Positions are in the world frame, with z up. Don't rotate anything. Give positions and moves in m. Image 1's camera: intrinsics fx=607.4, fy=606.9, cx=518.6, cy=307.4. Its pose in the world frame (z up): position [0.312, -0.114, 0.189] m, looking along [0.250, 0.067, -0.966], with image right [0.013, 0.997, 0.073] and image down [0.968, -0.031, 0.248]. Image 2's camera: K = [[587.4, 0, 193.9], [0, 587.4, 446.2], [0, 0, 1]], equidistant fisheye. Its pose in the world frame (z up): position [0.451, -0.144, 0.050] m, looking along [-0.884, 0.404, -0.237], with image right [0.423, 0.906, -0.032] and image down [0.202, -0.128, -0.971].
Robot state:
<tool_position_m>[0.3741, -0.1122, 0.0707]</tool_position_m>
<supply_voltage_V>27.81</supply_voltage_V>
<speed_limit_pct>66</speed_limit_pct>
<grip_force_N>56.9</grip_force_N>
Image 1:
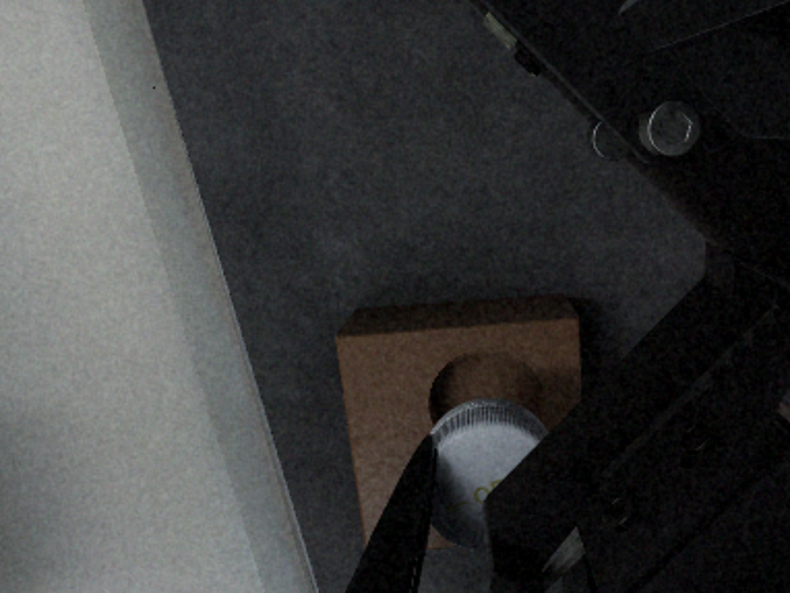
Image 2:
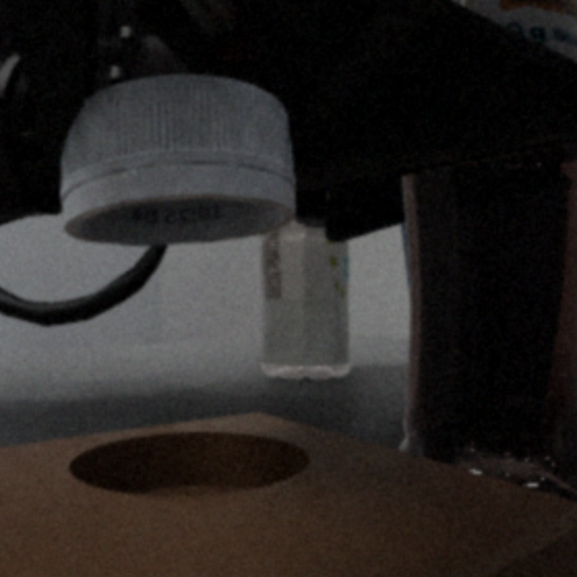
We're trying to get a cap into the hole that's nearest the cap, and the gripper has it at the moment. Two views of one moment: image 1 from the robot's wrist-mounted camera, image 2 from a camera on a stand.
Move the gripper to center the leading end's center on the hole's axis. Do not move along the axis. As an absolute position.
[0.3739, -0.1120, 0.0707]
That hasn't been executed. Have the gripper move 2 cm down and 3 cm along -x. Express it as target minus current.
[-0.0300, 0.0000, -0.0200]
